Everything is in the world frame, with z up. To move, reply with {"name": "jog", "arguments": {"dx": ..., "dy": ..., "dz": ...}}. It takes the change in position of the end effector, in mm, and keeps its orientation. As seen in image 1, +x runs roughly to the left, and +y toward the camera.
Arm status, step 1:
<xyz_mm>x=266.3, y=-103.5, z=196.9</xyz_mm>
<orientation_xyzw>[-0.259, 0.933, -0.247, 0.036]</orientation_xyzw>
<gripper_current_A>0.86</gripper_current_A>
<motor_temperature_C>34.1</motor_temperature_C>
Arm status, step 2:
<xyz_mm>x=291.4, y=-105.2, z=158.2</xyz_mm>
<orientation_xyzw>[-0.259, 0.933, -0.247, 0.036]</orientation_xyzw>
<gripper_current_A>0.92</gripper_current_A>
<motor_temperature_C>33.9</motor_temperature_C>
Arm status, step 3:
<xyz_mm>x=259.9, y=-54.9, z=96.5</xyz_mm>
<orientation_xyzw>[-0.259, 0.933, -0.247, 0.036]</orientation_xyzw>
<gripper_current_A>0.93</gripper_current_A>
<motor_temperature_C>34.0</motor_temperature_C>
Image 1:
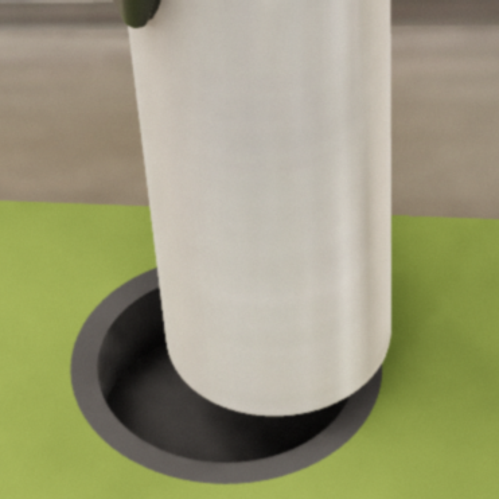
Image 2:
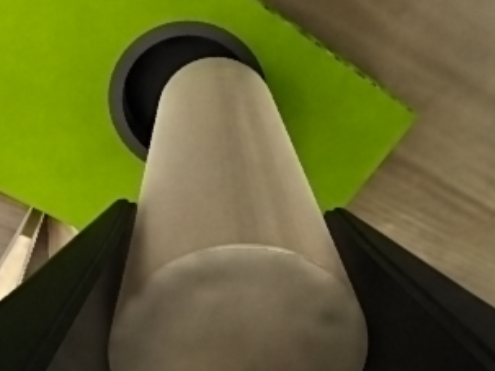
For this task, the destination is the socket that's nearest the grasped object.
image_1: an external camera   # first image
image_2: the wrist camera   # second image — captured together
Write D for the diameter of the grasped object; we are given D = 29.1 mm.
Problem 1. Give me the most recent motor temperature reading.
34.0 C

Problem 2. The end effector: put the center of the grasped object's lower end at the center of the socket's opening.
{"name": "jog", "arguments": {"dx": 6.6, "dy": 2.0, "dz": -4.4}}

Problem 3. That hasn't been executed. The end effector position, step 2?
x=291.4, y=-105.2, z=158.2
